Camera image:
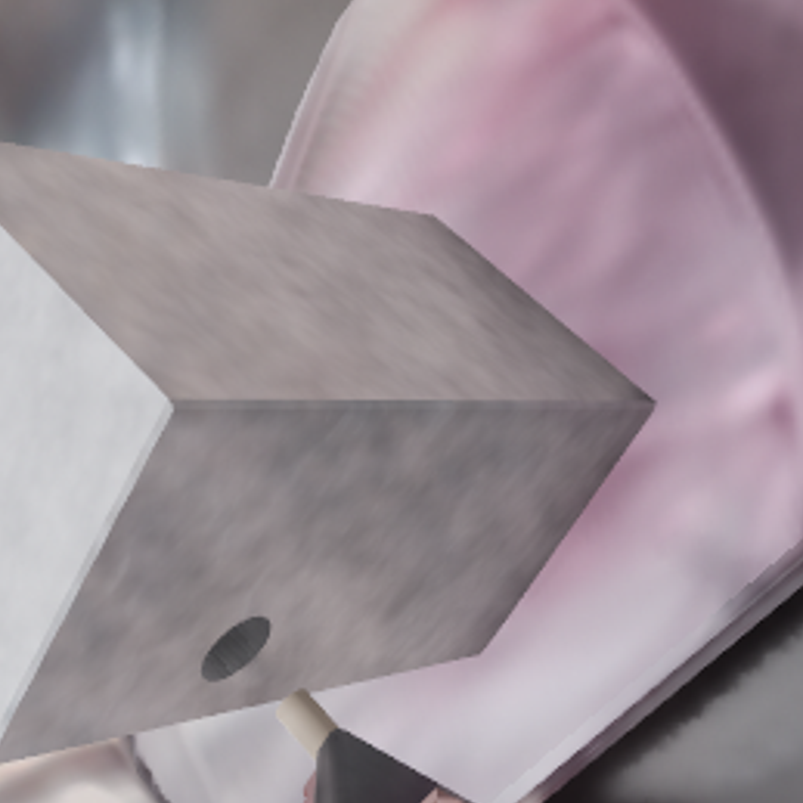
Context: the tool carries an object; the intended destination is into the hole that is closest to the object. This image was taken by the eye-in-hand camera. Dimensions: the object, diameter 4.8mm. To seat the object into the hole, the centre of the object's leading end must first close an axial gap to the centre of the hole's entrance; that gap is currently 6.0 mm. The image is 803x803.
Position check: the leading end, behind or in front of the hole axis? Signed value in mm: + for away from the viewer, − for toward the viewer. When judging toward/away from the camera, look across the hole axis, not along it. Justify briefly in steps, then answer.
Leading end at (291, 703), hole at (236, 649)
Gap along the axis ≈ 6.0 mm
Pushed straight in, it lands at (261, 670)
Its miss has a component of 31.9 px away from the viewer
Scale that way ≈ 3.59 px/mm
Offset = 31.9 / 3.59 = 8.9 mm
Final answer: 8.9
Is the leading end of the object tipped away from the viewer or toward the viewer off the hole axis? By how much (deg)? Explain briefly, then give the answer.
Leading end at (291, 703)
10 mm back along its center line: (344, 762)
If it were straight, that would be at (344, 762)
The difference has a component of 0.2 px away from the viewer
At about 2.95 px/mm, that's 0.2 / 2.95 = 0.1 mm
Its back end leans asin(0.1 / 10) = 1° that way, so its leading end points toward the viewer
Final answer: toward, 1°
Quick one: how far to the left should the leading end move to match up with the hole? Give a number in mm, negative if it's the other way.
0.5
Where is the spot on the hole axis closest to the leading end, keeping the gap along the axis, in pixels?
(267, 684)
